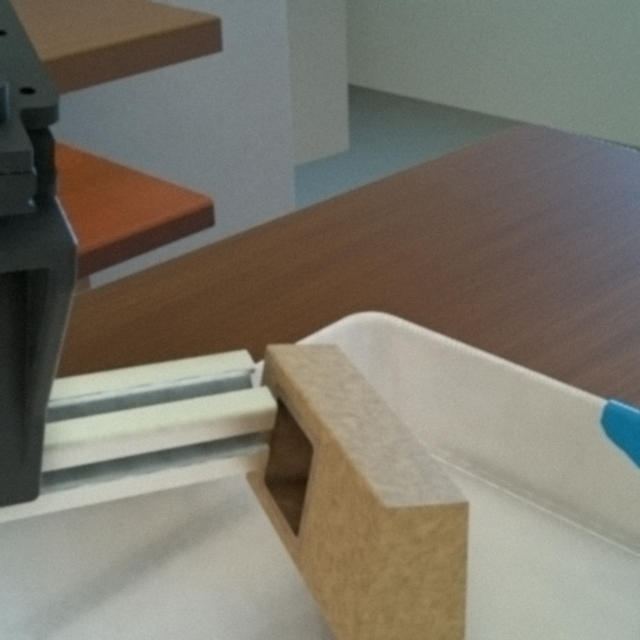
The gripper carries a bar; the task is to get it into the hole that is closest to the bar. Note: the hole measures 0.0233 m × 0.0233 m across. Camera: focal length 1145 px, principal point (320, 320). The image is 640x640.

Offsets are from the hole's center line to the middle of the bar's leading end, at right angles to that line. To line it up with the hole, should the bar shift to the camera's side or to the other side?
the camera's side

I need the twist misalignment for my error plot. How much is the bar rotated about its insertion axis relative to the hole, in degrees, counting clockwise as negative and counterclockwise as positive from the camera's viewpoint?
-13°

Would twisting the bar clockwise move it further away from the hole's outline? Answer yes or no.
Yes

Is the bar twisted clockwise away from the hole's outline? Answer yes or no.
Yes

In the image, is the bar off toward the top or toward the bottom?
Top

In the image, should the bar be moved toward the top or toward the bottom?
Bottom

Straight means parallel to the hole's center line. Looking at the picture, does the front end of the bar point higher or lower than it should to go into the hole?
higher

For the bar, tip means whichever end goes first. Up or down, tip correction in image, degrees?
Down 7°
